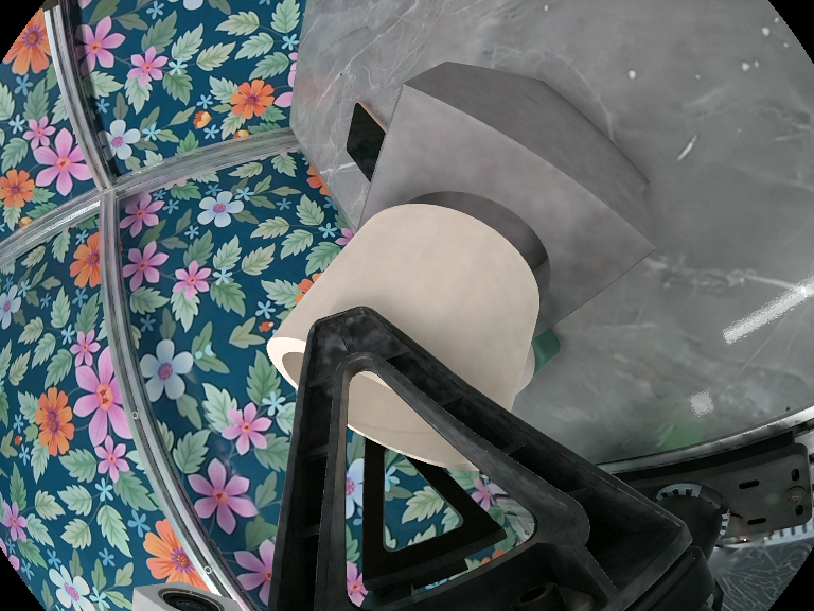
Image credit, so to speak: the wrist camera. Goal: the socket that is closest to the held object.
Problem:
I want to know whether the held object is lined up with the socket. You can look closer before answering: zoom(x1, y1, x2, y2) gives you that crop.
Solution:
zoom(220, 0, 720, 500)
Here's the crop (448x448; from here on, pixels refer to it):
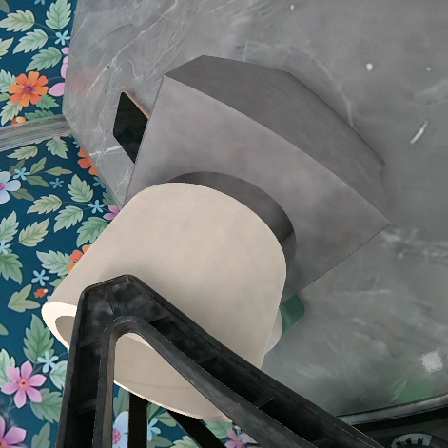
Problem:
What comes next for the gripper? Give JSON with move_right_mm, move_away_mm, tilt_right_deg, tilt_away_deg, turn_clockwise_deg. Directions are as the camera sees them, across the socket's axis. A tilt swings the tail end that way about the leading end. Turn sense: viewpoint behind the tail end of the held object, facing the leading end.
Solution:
{"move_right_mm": 5.3, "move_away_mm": 10.3, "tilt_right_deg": 2, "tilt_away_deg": 0, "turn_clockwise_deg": 0}
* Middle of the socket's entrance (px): [218, 239]
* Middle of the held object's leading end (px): [197, 259]
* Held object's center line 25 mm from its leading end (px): [175, 302]
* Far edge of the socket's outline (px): [199, 279]
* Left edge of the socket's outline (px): [148, 209]
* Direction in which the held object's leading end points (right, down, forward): [0.43, -0.72, 0.55]
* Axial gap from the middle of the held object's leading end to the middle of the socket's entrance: 26 mm
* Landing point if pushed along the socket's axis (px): [214, 222]
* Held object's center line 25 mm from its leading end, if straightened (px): [177, 303]
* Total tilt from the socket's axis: 2°
